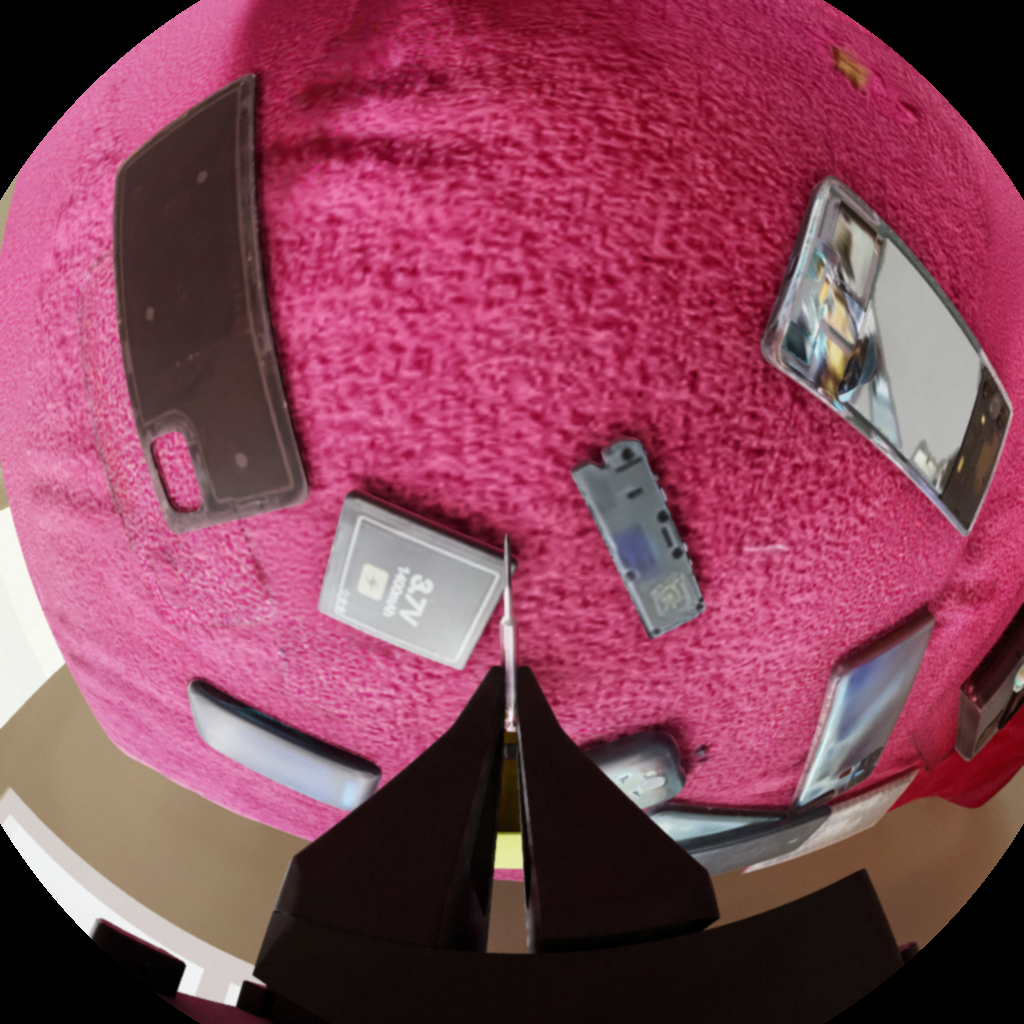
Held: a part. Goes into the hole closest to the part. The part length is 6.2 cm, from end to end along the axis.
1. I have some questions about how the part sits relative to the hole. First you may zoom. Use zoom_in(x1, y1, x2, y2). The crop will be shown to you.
zoom_in(430, 640, 570, 780)
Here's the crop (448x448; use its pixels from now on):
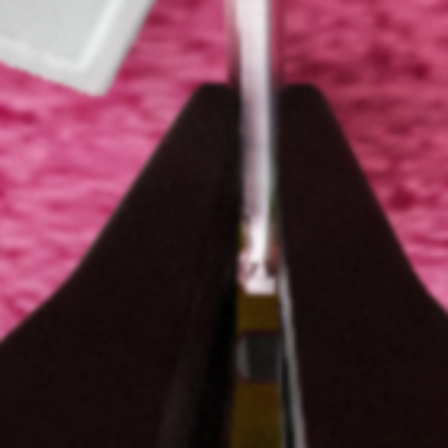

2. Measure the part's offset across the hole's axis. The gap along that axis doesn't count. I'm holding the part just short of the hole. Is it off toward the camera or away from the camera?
It's off away from the camera.

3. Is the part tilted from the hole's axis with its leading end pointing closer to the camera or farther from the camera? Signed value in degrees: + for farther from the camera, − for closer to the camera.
0

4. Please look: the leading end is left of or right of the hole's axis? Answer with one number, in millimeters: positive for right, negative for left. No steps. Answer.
0
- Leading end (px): [261, 280]
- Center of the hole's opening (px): [261, 355]
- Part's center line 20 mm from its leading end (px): [256, 130]
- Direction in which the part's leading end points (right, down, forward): [0.02, 0.93, 0.36]
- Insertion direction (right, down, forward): [0.02, 0.93, 0.36]
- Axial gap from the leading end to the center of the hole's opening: 9 mm
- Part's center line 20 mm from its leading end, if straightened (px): [256, 129]
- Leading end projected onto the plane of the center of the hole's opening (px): [263, 335]
